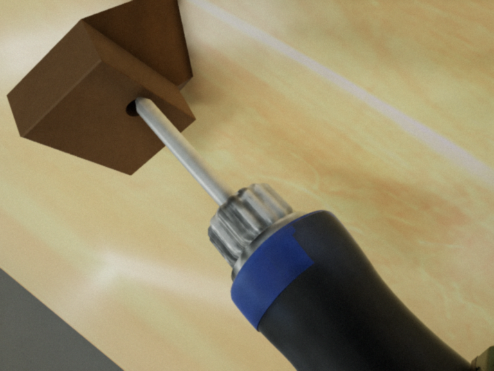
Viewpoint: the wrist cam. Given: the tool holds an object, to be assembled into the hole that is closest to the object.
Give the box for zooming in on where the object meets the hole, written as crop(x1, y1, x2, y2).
crop(90, 60, 220, 190)
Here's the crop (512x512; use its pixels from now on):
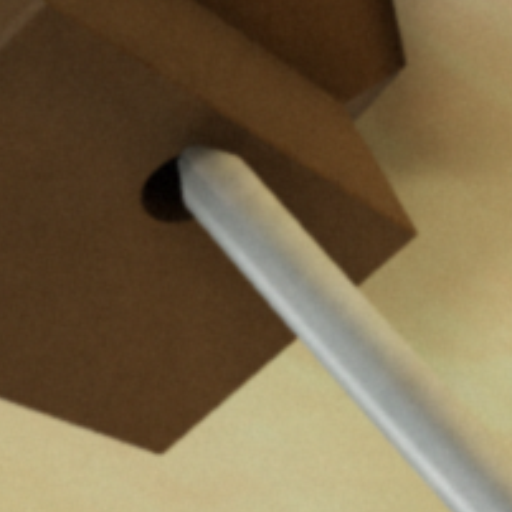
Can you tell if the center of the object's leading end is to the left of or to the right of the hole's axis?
Right
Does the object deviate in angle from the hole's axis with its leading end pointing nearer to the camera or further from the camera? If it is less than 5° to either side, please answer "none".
none
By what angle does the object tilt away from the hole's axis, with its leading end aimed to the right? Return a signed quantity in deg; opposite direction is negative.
-9
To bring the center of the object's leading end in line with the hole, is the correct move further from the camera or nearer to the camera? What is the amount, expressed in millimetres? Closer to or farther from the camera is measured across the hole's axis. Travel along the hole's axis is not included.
4.2 mm further
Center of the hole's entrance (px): [186, 187]
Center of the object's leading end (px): [193, 158]
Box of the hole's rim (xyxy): [140, 151, 232, 222]
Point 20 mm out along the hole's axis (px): [269, 348]
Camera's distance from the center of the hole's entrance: 16.9 cm
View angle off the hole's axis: 49°
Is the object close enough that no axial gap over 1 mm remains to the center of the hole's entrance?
Yes
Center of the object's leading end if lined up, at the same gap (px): [190, 194]
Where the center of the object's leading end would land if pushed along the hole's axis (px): [189, 151]
